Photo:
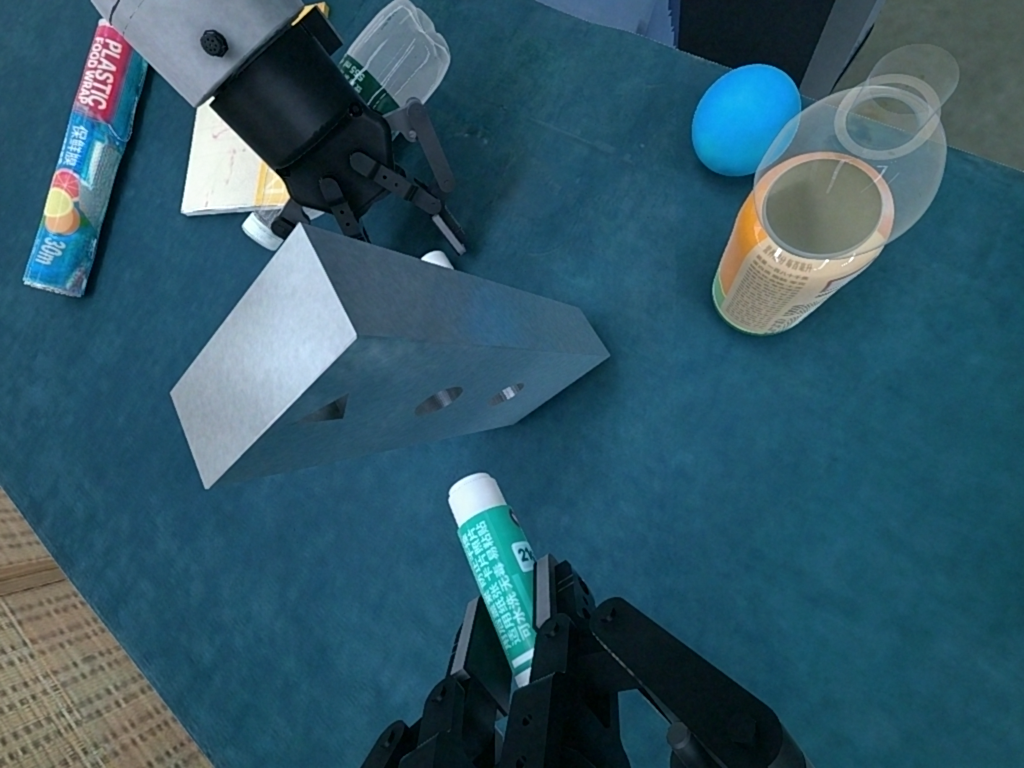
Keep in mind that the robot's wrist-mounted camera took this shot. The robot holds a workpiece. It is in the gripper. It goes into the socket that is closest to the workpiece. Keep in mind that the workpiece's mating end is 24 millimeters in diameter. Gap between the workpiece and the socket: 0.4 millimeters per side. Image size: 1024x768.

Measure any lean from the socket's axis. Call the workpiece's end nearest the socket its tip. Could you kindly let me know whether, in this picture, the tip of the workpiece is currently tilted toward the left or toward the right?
The tip is tilted toward the right.
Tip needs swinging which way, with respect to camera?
Toward the camera.
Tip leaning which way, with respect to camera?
Away from the camera.
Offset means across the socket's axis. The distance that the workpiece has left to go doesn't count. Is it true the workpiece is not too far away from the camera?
Yes
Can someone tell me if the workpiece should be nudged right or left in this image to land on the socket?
It should be nudged right.
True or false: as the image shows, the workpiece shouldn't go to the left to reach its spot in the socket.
True
